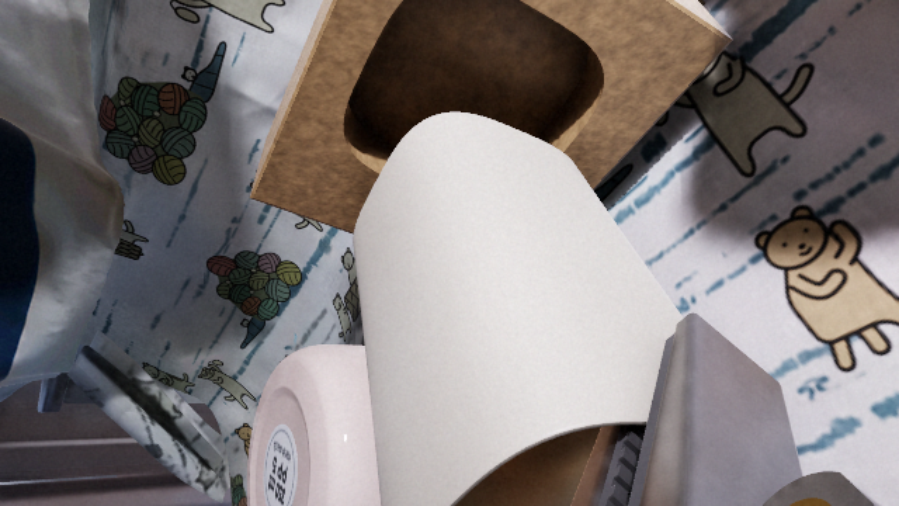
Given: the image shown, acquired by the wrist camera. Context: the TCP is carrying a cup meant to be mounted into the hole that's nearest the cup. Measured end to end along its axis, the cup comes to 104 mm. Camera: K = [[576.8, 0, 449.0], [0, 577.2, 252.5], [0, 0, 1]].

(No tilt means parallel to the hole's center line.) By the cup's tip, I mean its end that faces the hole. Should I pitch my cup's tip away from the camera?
No.
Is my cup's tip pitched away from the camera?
Yes.
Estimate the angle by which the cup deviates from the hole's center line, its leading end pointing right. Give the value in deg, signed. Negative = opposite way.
-9
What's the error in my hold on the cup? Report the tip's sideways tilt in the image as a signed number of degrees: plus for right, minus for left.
-9°
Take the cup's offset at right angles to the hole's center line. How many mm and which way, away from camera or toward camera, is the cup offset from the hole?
31.4 mm away from the camera.
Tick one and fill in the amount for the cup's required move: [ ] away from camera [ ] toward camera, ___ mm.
Toward camera, 31.4 mm
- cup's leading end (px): (464, 209)
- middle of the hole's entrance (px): (471, 111)
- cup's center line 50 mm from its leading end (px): (507, 323)
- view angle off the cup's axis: 40°
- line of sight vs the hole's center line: 32°
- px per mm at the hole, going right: 3.3
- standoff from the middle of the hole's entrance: 7.9 mm
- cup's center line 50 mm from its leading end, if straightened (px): (479, 332)
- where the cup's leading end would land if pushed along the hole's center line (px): (462, 194)
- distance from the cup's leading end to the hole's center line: 32.0 mm
